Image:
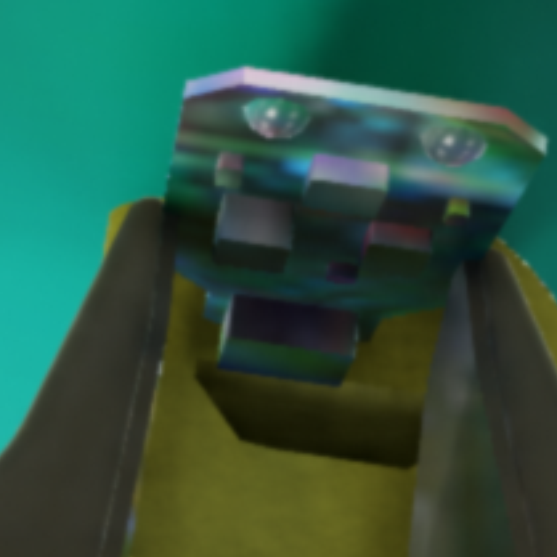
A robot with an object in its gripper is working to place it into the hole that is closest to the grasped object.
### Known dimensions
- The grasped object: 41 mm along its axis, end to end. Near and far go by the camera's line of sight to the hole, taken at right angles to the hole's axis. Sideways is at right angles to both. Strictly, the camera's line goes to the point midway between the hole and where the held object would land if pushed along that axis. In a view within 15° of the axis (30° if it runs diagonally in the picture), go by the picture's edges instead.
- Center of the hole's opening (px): [344, 420]
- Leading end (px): [281, 350]
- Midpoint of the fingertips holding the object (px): [312, 300]
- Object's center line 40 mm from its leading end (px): [370, 127]
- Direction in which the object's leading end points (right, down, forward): [-0.09, 0.31, 0.95]
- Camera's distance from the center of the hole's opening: 16.2 cm
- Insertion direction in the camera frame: [-0.09, 0.29, 0.95]
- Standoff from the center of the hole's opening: 1 mm
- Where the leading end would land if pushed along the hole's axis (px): [280, 353]
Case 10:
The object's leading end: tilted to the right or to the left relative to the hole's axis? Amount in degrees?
Right, 1 degree
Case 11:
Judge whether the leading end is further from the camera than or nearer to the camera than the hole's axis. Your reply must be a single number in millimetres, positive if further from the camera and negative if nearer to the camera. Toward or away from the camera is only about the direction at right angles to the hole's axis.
2
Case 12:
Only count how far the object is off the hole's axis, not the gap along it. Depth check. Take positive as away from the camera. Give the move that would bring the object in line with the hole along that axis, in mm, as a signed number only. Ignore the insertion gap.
-2
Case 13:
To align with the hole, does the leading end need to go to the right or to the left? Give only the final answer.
Right
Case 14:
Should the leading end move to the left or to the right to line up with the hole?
Right
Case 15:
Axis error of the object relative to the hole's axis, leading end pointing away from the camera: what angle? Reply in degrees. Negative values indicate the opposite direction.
-1
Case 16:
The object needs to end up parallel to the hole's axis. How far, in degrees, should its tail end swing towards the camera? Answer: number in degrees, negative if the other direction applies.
1
